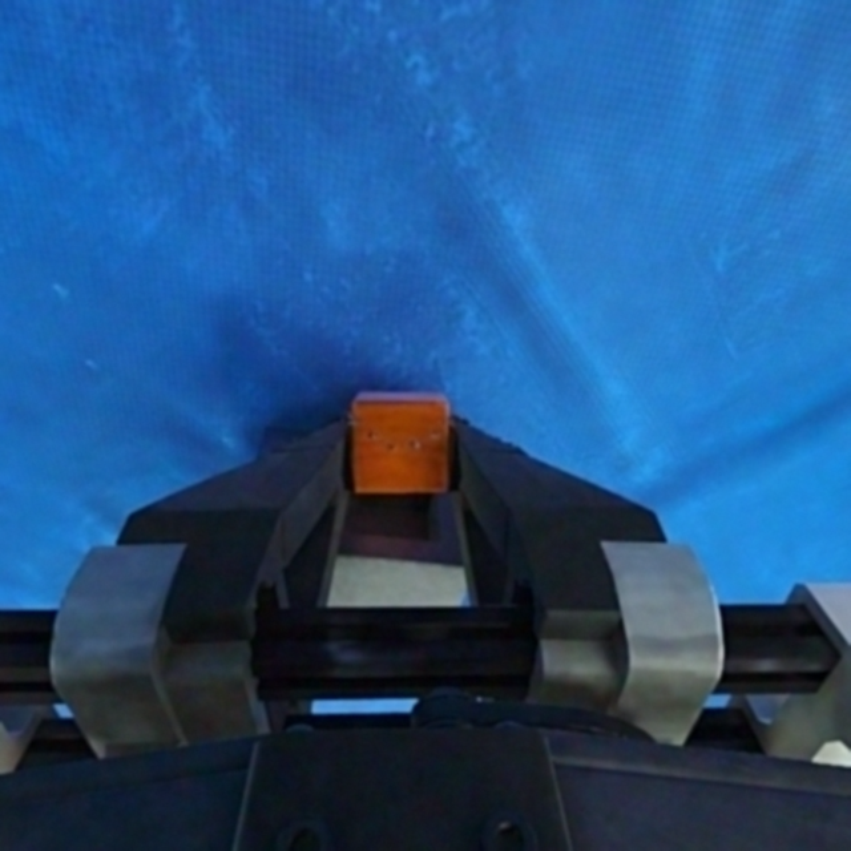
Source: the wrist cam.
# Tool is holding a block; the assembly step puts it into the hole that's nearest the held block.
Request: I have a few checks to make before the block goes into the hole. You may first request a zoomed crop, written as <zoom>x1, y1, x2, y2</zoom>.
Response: <zoom>280, 340, 520, 580</zoom>
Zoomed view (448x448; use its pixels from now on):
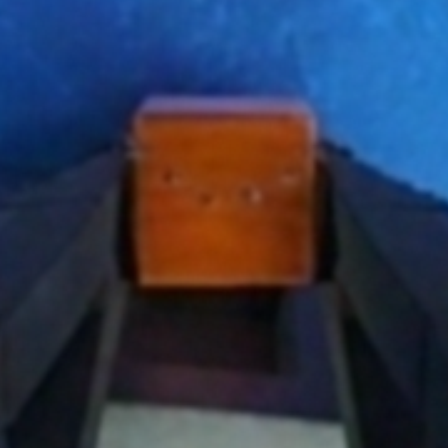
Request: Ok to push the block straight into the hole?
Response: Not yet. Swing the block's back end 11° right and 25° closer to the camera, pivoting on its leading end. Roll it 3° counterclockwise, as seen from its back end. Then guide it straight in.
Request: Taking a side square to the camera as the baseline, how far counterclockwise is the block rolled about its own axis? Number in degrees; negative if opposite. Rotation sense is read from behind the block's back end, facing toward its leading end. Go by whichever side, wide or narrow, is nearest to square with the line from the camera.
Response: 0
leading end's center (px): [224, 263]
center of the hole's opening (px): [213, 308]
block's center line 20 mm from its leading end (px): [224, 135]
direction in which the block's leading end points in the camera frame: [-0.01, 0.99, 0.15]
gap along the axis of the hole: 9.4 mm
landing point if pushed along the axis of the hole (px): [214, 308]
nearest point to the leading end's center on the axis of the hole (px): [222, 263]
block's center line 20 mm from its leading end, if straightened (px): [246, 158]
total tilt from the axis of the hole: 27°
